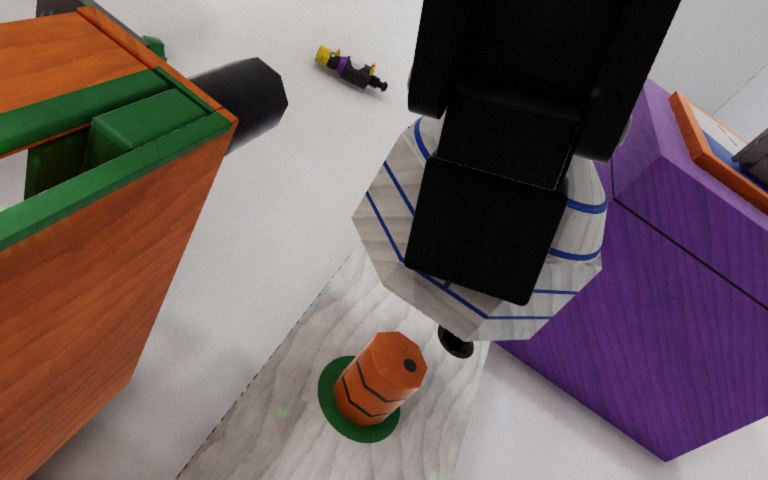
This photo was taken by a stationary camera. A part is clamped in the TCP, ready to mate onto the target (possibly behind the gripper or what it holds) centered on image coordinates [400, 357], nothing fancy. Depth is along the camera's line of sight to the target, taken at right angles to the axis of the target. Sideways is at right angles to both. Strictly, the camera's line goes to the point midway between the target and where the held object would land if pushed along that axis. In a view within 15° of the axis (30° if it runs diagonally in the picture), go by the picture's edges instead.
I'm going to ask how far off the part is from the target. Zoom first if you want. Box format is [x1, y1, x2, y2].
[170, 80, 570, 480]
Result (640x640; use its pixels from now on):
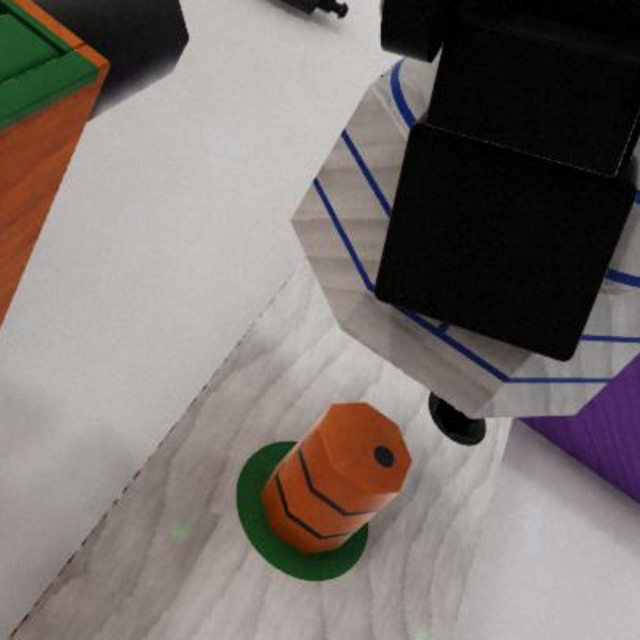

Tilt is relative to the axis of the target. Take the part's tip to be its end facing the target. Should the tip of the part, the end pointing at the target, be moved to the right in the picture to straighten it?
No

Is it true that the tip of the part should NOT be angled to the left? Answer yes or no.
no

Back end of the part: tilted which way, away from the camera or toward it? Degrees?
Away from the camera, 4°

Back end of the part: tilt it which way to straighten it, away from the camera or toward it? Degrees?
Toward the camera, 4°

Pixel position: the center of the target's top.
(368, 444)

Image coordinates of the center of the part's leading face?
(445, 285)

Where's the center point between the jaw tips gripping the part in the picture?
(512, 214)

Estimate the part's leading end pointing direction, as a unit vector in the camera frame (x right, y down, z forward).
[-0.46, 0.70, 0.54]

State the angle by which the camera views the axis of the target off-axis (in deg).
44

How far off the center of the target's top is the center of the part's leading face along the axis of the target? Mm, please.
33.0 mm
